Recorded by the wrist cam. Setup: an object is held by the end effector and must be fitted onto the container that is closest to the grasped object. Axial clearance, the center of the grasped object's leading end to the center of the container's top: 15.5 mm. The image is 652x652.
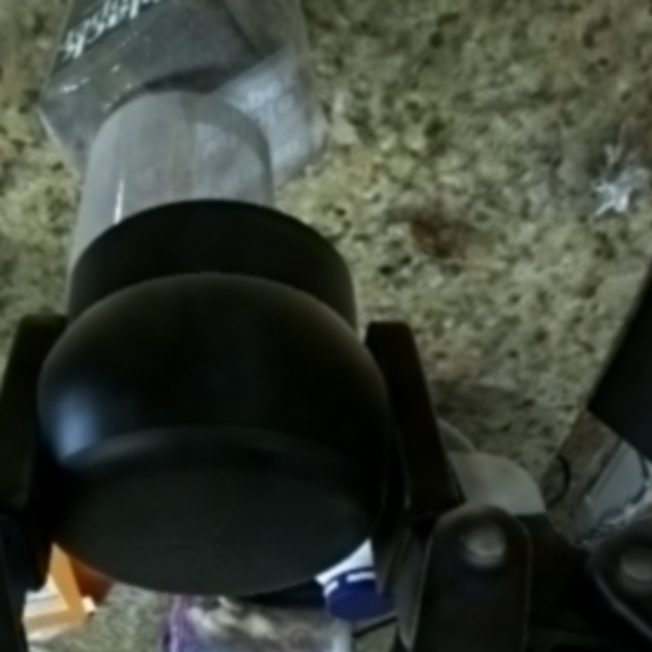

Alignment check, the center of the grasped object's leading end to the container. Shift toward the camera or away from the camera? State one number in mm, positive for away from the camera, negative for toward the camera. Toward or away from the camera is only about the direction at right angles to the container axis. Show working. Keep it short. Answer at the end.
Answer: Leading end at (211, 307), container at (174, 299)
Gap along the axis ≈ 15.5 mm
Pushed straight on, it lands at (211, 244)
Its miss has a component of 55.8 px toward the camera
Scale that way ≈ 3.79 px/mm
Offset = 55.8 / 3.79 = 14.7 mm
Answer: 14.7

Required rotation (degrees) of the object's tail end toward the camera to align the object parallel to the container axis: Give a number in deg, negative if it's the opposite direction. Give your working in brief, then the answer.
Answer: If it were straight, the object would be seen about 47° from end-on
It's seen about 47° from end-on
Its tail end leans 47 - 47 = 0°
Answer: 0

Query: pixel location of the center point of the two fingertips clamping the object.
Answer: (210, 352)

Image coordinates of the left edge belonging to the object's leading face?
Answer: (68, 302)

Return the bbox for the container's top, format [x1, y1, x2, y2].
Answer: [65, 218, 283, 366]

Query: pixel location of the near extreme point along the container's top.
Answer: (174, 216)

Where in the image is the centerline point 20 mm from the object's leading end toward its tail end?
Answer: (209, 404)

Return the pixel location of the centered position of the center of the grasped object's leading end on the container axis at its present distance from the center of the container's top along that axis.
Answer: (171, 361)
